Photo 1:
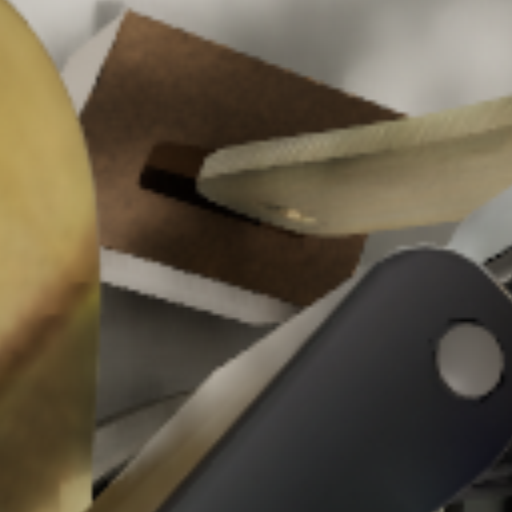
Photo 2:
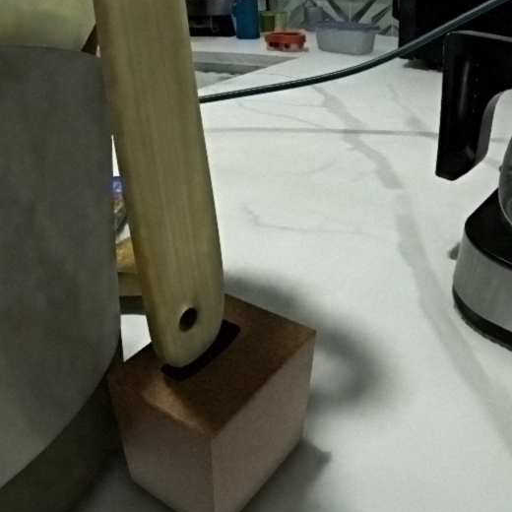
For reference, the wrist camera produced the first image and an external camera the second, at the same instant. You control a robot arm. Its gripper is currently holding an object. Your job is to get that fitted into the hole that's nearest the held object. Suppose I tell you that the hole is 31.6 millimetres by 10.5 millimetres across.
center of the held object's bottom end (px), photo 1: (248, 199)
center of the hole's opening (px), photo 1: (233, 187)
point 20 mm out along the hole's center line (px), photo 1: (264, 176)
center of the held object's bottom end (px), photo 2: (194, 353)
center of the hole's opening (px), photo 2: (204, 349)
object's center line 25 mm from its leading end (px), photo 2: (186, 290)
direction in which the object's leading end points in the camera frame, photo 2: [0.09, 0.83, 0.54]
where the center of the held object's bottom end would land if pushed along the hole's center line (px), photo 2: (194, 353)
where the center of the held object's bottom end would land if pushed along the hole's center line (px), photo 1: (248, 199)

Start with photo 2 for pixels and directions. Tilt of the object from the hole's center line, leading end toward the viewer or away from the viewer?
away

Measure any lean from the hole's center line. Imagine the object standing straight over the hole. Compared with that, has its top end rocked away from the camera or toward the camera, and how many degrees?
Toward the camera, 3 degrees.

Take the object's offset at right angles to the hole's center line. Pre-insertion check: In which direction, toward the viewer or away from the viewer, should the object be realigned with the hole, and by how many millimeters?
Away from the viewer, 2 mm

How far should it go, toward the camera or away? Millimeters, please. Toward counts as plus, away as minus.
-2 mm

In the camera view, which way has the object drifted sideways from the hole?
To the left

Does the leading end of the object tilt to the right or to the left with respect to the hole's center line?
right

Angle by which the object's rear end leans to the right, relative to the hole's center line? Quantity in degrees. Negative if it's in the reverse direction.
-2

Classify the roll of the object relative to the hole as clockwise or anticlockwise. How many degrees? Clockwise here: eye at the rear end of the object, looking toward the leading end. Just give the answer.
3 deg clockwise

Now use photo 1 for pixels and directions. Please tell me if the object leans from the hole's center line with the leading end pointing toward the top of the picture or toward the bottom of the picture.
up

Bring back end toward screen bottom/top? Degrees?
Toward screen top, 2°
